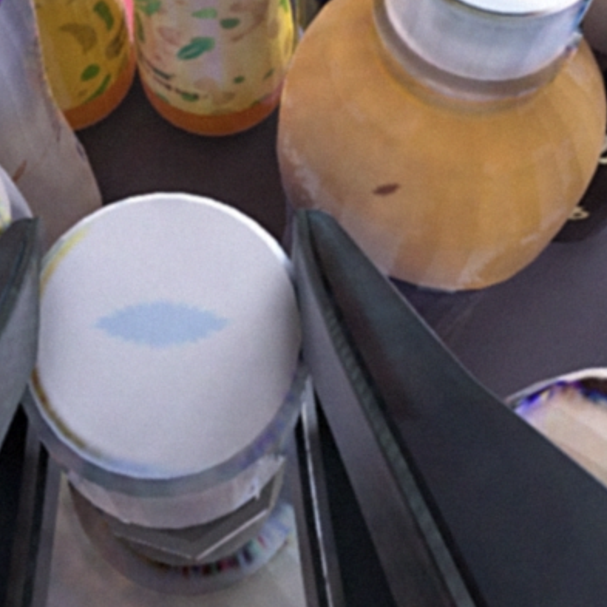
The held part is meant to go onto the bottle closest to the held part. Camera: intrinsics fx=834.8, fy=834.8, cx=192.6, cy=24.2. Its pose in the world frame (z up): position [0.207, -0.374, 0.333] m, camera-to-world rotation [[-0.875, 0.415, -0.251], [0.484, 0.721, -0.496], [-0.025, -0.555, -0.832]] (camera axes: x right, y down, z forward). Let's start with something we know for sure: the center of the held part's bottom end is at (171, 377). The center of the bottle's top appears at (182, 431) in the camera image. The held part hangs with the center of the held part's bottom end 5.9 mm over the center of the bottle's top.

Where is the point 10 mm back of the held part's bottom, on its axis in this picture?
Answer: (166, 350)
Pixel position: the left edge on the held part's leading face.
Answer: (41, 379)
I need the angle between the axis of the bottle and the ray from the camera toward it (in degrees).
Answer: 8 deg
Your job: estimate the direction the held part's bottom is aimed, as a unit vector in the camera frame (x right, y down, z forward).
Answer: [0.04, 0.63, 0.78]
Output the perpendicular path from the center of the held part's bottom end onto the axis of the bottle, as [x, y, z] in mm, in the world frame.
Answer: [1.4, 4.9, 0.0]
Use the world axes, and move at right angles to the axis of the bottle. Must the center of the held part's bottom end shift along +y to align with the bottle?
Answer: Yes
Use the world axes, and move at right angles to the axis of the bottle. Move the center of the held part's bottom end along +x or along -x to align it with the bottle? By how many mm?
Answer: +x, 1 mm
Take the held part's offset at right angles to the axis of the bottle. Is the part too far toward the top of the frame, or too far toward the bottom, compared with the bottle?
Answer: Too far toward the top
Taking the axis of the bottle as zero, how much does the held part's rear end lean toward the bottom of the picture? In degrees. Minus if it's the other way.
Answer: -5
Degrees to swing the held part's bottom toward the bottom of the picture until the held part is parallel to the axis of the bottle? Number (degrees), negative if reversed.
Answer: -5
